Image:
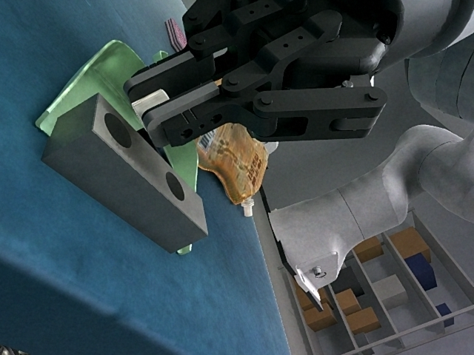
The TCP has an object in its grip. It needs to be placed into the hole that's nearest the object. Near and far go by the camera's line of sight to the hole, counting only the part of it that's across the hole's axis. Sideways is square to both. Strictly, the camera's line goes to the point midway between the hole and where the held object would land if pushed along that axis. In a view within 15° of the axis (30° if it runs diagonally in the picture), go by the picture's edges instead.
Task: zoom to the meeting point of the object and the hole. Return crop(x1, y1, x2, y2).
crop(70, 80, 170, 180)
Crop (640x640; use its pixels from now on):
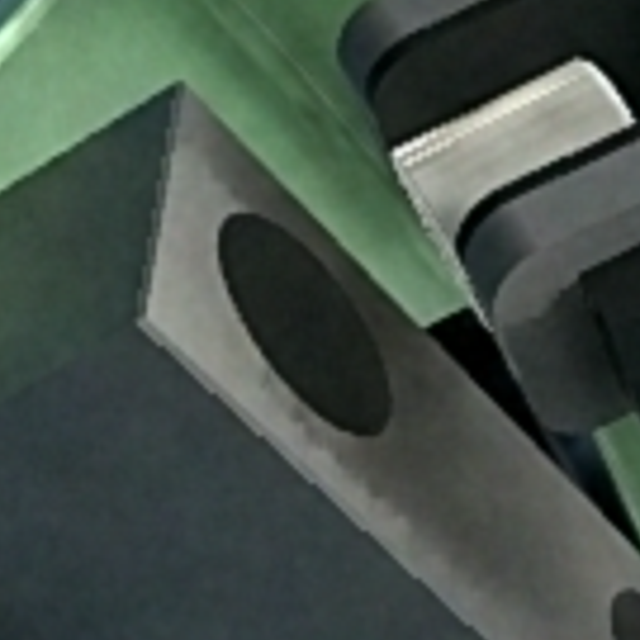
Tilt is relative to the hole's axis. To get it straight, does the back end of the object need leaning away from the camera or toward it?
Toward the camera
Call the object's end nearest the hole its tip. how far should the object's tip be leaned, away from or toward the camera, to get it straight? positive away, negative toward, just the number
+23°
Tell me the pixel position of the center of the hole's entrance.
[308, 325]
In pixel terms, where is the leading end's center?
[444, 249]
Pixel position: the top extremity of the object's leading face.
[388, 154]
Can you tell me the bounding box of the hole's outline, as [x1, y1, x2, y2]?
[216, 210, 391, 437]
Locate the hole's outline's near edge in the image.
[260, 353]
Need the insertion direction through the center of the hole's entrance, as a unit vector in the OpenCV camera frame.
[-0.87, 0.45, 0.18]
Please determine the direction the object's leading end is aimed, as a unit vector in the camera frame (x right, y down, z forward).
[-0.84, 0.50, -0.21]
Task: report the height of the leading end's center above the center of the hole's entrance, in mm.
12.3 mm
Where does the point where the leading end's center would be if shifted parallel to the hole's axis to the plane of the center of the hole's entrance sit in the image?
[313, 327]
